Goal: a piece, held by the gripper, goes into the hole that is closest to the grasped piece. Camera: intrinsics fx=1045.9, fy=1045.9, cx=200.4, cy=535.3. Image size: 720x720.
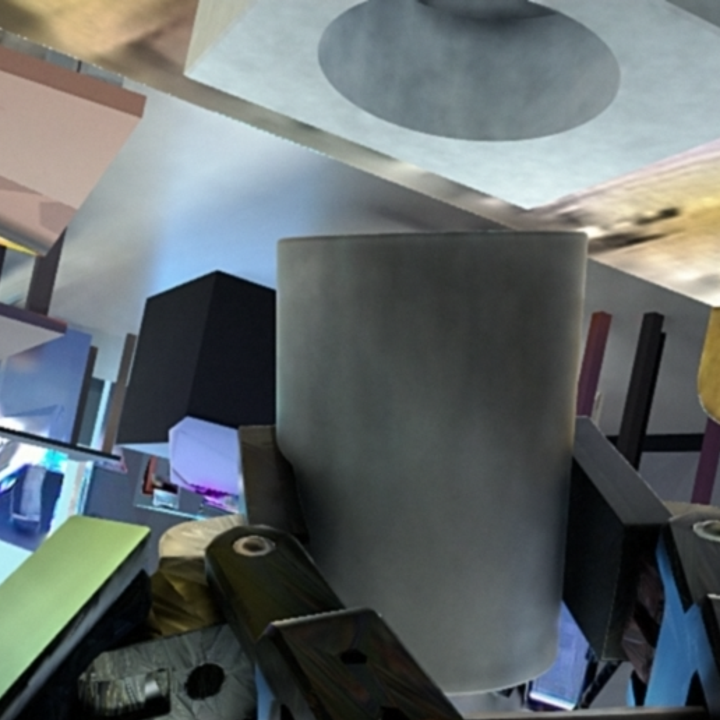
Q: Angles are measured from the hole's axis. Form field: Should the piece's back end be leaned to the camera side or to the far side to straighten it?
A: The back end should be leaned 18° to the camera side.
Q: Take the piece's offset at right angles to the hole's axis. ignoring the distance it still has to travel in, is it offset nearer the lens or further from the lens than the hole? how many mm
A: nearer the lens, 5.0 mm
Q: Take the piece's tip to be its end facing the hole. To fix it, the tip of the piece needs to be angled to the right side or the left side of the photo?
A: It needs to be angled to the right side.
